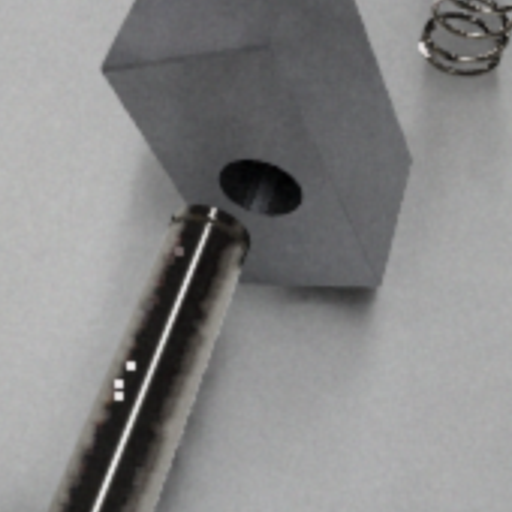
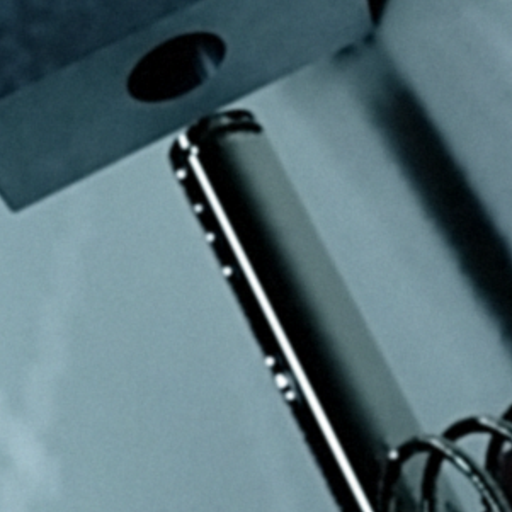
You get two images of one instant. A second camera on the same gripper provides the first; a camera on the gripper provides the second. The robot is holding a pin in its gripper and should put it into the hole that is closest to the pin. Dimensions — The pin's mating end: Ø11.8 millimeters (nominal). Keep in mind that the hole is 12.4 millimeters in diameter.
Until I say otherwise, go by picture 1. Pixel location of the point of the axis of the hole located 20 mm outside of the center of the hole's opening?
(219, 303)

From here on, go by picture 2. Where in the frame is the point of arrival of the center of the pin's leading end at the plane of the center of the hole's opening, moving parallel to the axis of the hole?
(186, 89)

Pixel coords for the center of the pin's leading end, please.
(212, 138)

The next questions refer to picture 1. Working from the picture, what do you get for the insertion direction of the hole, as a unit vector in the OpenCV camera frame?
[0.34, -0.80, 0.49]

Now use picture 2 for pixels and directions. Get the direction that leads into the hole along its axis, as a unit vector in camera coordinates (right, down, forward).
[-0.46, -0.75, 0.48]

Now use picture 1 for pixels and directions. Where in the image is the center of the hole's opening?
(260, 188)

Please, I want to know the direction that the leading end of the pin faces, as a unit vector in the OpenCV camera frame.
[0.35, -0.79, 0.50]

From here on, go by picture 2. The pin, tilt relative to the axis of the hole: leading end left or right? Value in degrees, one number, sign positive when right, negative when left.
+1

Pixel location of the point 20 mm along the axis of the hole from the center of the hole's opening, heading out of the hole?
(250, 205)

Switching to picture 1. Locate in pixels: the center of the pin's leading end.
(211, 230)

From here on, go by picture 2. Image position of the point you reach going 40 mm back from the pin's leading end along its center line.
(364, 438)

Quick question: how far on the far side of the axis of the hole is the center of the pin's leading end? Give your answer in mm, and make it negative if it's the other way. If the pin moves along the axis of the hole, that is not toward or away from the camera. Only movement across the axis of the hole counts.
+5.5

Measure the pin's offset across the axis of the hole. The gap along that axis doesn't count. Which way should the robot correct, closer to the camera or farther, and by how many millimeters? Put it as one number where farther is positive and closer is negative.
-5.5 mm

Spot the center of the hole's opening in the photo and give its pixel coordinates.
(177, 67)

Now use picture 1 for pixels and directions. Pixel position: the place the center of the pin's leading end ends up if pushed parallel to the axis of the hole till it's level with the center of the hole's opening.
(226, 190)
